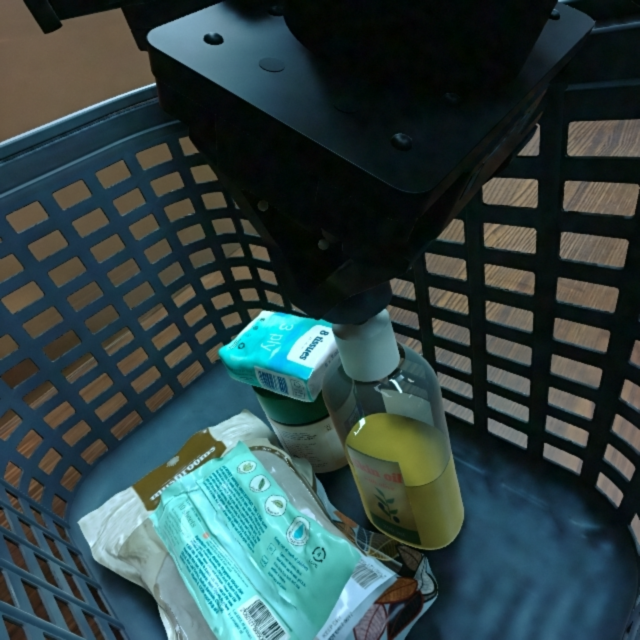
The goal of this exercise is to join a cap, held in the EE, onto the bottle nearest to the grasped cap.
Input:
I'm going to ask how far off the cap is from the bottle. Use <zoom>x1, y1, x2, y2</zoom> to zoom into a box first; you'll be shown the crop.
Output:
<zoom>300, 250, 430, 380</zoom>
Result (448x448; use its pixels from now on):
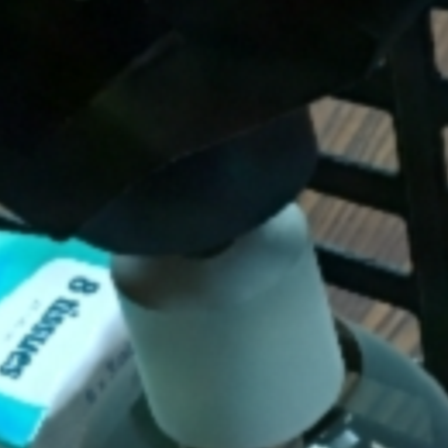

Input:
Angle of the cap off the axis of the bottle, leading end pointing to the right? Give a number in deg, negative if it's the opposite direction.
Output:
0

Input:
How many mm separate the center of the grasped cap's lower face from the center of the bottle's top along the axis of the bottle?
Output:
14.4 mm

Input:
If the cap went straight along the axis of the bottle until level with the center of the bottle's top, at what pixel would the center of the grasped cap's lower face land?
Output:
[211, 263]

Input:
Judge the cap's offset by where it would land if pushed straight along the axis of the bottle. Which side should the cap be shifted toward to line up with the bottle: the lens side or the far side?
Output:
the far side

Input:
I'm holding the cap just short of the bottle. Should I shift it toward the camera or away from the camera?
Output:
I should shift it away from the camera.

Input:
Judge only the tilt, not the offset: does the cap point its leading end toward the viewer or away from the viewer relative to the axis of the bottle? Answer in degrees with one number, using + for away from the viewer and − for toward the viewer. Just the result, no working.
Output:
-1

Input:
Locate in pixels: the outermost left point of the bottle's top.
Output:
[106, 267]

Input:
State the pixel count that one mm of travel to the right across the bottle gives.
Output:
7.8

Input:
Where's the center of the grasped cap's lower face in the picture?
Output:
[186, 171]

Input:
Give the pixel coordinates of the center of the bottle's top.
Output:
[205, 240]
